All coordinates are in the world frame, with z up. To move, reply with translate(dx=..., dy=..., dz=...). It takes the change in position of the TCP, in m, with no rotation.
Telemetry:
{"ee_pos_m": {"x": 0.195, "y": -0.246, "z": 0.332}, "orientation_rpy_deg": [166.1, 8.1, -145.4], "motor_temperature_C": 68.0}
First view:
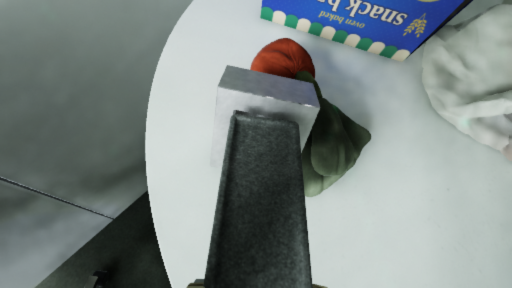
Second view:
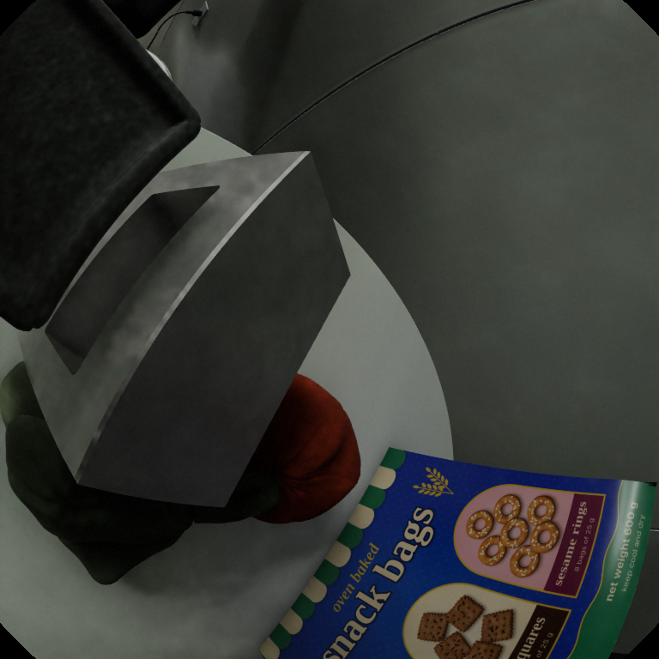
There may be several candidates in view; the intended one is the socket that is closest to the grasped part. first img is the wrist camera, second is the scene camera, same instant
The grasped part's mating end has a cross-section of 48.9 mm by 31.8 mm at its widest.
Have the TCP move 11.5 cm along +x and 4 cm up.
translate(dx=0.115, dy=0.000, dz=0.040)
